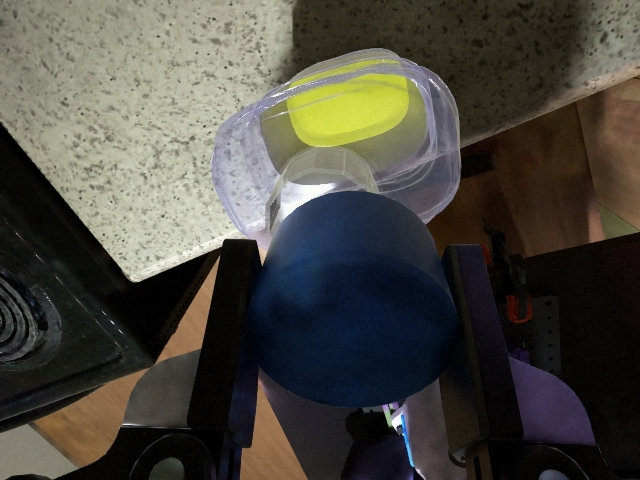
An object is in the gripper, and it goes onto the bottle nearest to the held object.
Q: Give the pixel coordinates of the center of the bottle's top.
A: [323, 224]

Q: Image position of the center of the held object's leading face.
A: [351, 264]

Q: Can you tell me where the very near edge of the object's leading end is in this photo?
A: [358, 187]

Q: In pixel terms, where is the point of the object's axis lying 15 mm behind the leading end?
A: [351, 304]

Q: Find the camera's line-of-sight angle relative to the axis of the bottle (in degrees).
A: 26

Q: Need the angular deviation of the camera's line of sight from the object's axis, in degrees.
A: 36

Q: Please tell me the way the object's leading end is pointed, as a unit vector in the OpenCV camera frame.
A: [0.07, -0.53, 0.84]

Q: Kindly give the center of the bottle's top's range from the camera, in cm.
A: 12.0 cm

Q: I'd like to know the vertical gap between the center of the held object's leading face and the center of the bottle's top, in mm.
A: 23

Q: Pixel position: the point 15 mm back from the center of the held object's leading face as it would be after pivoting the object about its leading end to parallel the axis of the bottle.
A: [351, 300]

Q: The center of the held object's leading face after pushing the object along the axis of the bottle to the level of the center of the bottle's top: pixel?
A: [351, 225]

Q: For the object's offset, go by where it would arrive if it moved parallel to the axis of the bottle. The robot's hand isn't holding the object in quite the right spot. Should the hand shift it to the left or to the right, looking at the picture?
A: It should shift it to the left.

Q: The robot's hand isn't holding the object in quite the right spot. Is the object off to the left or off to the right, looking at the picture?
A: It's off to the right.

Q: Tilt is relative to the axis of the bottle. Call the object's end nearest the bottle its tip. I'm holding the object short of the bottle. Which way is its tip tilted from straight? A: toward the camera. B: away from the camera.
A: A
